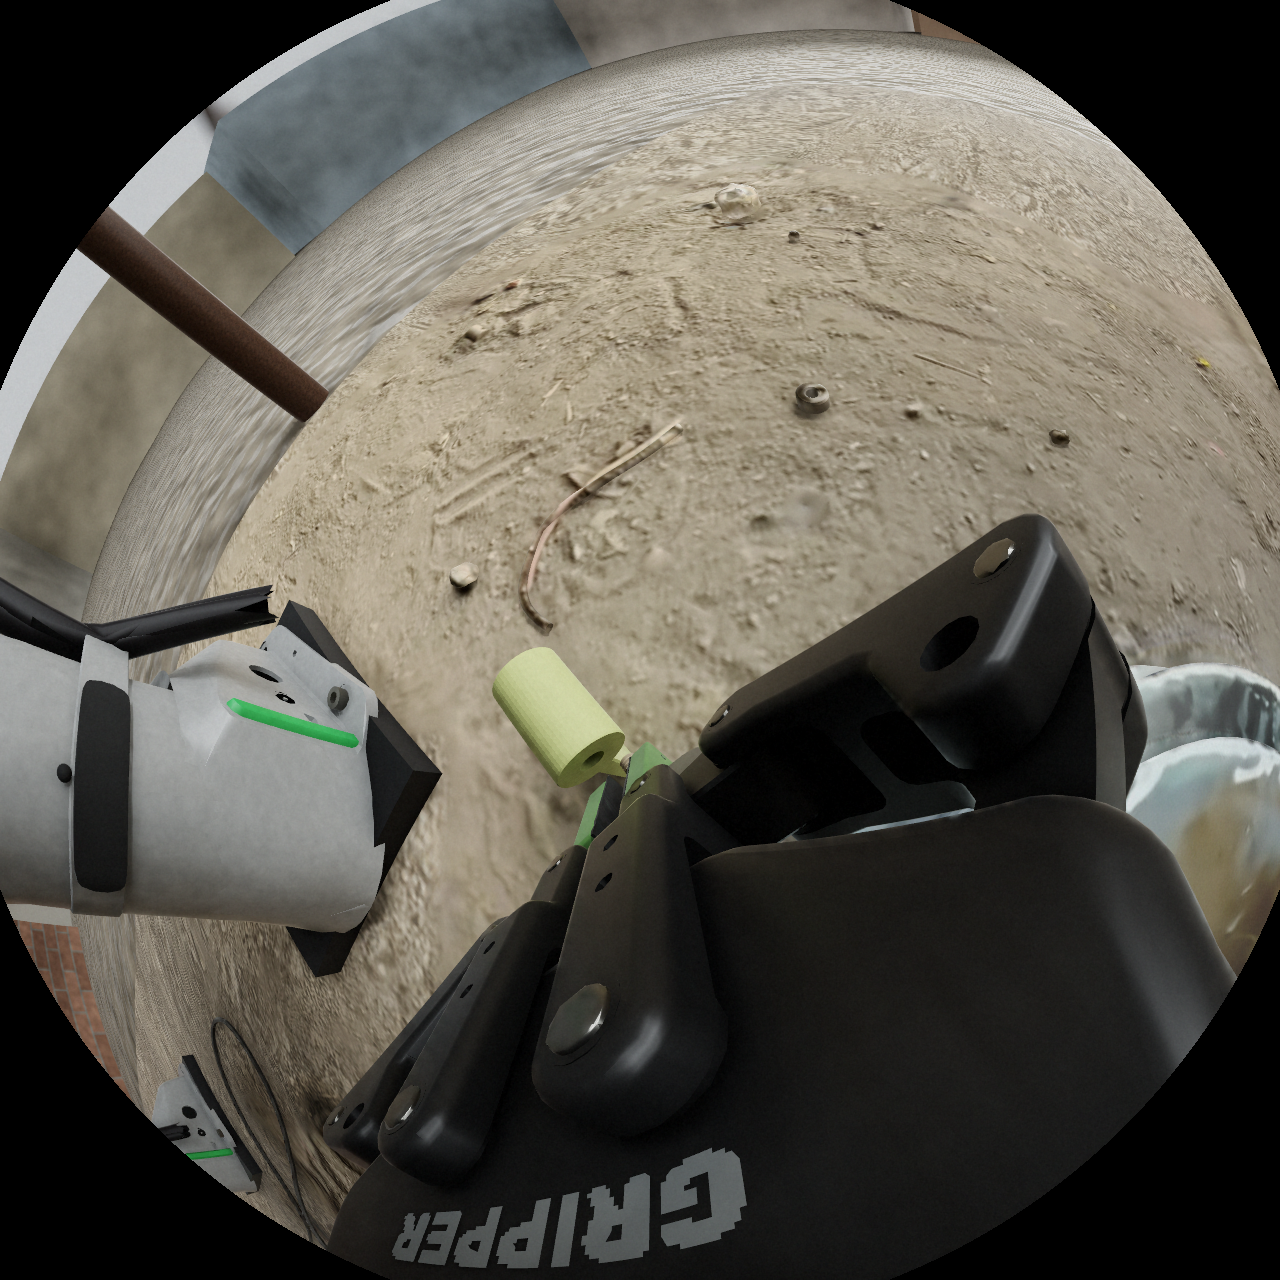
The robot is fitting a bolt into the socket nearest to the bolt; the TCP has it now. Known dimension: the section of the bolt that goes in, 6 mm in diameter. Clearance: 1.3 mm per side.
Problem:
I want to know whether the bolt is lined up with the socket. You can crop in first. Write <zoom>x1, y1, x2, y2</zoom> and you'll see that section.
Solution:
<zoom>570, 690, 680, 800</zoom>
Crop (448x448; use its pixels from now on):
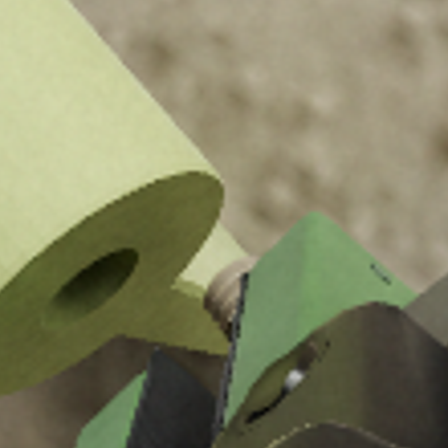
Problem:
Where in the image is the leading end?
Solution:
x=234, y=279
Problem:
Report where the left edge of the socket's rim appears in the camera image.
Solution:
x=43, y=327
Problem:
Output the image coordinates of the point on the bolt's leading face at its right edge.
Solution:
x=268, y=254
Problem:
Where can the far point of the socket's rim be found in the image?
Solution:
x=104, y=303
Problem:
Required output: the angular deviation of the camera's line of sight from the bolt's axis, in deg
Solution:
62
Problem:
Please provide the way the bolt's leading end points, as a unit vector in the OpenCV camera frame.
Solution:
[-0.54, -0.58, 0.61]
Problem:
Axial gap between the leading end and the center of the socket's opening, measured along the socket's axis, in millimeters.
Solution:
5.4 mm
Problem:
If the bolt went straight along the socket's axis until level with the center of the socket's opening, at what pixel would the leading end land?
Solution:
x=188, y=225
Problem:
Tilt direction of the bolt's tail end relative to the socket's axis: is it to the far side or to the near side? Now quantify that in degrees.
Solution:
11 deg to the near side
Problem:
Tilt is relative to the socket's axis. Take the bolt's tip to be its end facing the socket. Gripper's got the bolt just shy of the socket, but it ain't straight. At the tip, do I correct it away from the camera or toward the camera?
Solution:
Toward
